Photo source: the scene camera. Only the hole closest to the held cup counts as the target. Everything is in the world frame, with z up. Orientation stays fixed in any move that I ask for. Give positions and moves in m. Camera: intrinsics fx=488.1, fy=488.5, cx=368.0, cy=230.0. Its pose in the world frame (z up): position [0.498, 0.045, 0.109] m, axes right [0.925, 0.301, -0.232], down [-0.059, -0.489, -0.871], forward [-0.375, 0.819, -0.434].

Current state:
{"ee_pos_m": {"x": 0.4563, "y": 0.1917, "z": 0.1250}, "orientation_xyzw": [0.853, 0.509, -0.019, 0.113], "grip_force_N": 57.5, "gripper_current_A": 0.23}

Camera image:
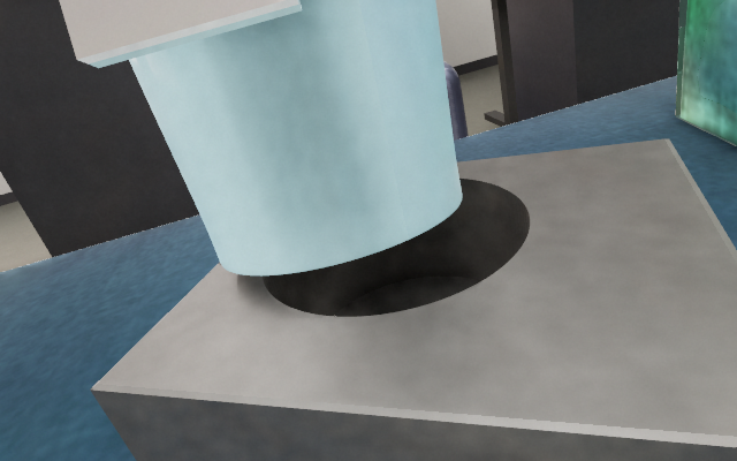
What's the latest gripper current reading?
0.23 A
